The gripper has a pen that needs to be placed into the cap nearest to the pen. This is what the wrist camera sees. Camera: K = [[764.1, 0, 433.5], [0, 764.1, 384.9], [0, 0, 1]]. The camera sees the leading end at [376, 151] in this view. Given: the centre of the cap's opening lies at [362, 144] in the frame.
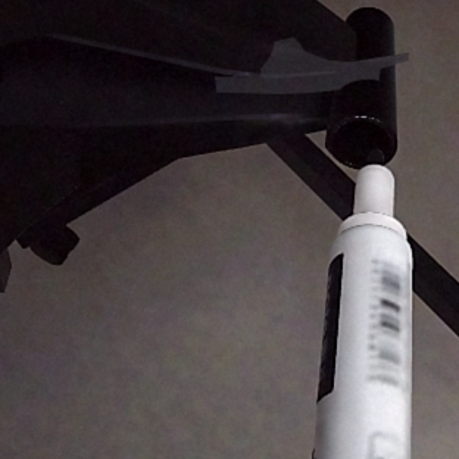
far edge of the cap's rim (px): [361, 166]
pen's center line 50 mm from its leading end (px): [366, 358]
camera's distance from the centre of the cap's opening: 16.2 cm
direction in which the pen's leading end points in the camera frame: [-0.01, -0.85, 0.52]
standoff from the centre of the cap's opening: 1.6 mm
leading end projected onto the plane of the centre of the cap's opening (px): [376, 145]

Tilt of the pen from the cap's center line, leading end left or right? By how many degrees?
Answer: 0.0°

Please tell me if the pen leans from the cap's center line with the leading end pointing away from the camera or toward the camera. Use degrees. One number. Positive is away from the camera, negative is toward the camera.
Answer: 1.4

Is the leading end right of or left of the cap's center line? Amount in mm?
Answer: right, 2.9 mm

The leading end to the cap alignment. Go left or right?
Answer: left
